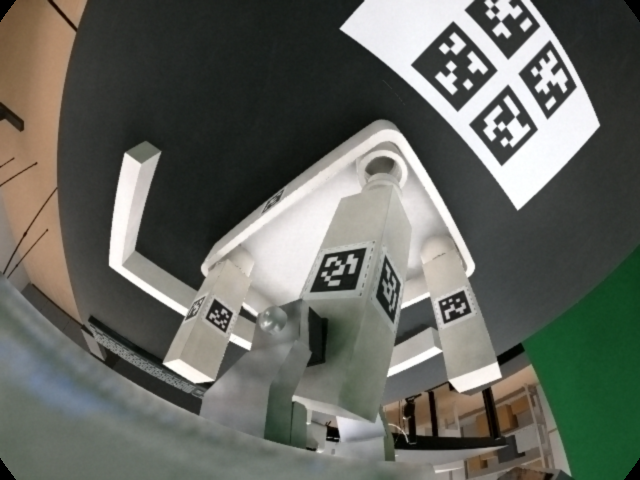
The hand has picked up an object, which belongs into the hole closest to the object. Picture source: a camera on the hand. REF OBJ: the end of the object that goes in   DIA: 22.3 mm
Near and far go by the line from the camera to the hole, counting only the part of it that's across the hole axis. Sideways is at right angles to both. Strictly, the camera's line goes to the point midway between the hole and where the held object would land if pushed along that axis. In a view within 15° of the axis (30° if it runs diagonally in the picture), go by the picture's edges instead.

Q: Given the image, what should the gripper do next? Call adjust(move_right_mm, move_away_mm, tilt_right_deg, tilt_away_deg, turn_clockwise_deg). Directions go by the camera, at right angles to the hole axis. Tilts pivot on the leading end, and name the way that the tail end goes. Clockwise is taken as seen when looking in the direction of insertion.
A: adjust(1.7, -3.1, 16, -6, 0)
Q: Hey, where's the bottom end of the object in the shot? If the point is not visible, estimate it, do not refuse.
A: (383, 186)
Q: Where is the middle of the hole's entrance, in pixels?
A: (383, 174)
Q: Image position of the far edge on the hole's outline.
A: (387, 190)
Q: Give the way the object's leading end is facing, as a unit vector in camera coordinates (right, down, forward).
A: [0.31, -0.71, 0.63]
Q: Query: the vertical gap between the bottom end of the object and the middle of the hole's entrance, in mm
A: 10.7 mm
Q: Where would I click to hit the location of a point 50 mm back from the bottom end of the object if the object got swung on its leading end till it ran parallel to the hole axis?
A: (395, 233)
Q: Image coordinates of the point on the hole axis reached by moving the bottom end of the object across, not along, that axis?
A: (385, 180)
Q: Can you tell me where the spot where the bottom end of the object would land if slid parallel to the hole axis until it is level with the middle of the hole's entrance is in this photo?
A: (381, 179)
